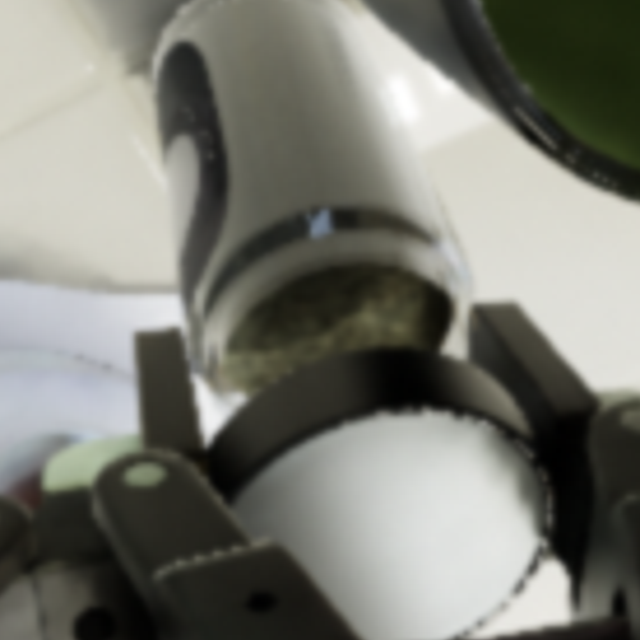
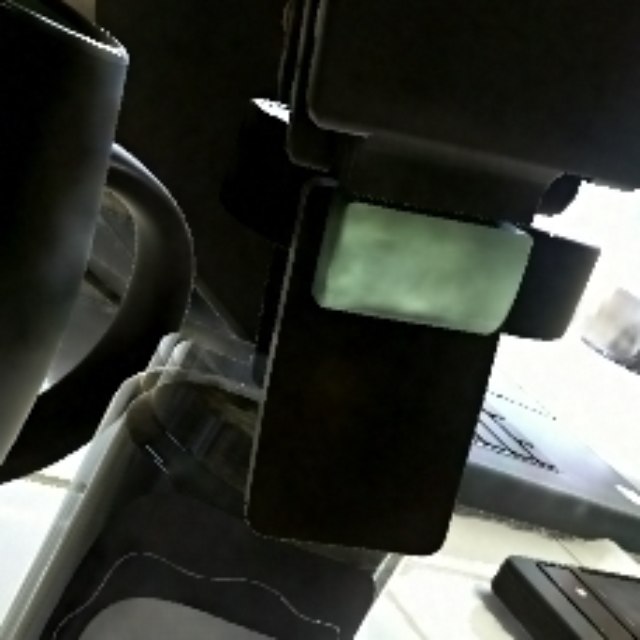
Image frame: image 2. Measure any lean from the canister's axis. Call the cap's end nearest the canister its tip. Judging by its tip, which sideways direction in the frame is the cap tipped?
Right
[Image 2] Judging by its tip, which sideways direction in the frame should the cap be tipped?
Left
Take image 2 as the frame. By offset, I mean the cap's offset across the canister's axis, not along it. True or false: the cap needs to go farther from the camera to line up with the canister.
True
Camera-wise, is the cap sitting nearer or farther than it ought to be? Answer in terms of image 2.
nearer
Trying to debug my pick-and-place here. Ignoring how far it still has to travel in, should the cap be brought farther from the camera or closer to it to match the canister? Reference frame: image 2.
Farther
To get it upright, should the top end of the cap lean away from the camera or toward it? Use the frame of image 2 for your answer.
away
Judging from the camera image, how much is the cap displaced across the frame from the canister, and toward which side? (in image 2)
1.2 mm toward the right
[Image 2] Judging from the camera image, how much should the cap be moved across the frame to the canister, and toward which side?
1.2 mm toward the left
